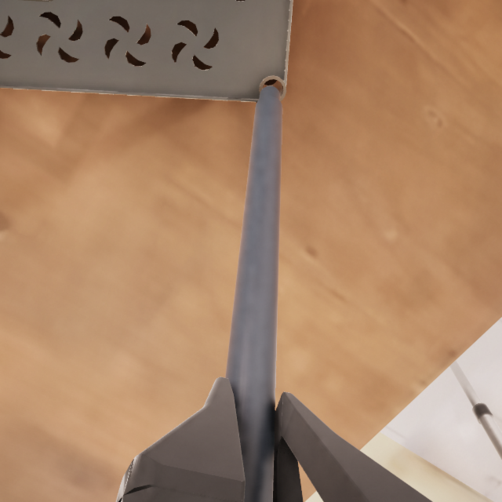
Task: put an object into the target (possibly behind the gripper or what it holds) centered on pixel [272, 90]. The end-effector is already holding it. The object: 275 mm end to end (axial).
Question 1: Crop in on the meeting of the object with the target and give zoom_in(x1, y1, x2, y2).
zoom_in(230, 50, 330, 150)
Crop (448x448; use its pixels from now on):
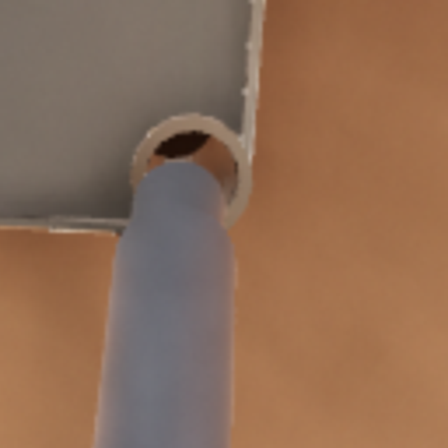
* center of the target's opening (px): [191, 180]
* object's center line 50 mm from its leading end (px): [167, 377]
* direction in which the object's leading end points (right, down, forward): [0.05, -0.62, 0.79]
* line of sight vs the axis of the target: 10°
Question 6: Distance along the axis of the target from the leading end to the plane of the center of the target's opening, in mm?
Unclear from nearly end-on: probably 0 to 27 mm. A side view would help.
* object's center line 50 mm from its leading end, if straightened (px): [197, 283]
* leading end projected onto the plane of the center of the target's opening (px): [177, 198]
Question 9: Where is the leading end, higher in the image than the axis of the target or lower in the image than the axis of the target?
lower
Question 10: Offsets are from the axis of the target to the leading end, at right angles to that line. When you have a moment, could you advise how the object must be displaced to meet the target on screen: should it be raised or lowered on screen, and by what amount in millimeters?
Raised, 2.4 mm
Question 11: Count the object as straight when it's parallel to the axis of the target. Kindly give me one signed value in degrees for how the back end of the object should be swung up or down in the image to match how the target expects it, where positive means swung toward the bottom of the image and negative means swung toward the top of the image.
-13°
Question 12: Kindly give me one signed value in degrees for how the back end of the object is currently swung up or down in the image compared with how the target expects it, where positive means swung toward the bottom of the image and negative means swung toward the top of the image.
+13°
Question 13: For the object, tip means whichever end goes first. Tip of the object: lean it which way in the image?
Left
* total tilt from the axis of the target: 14°
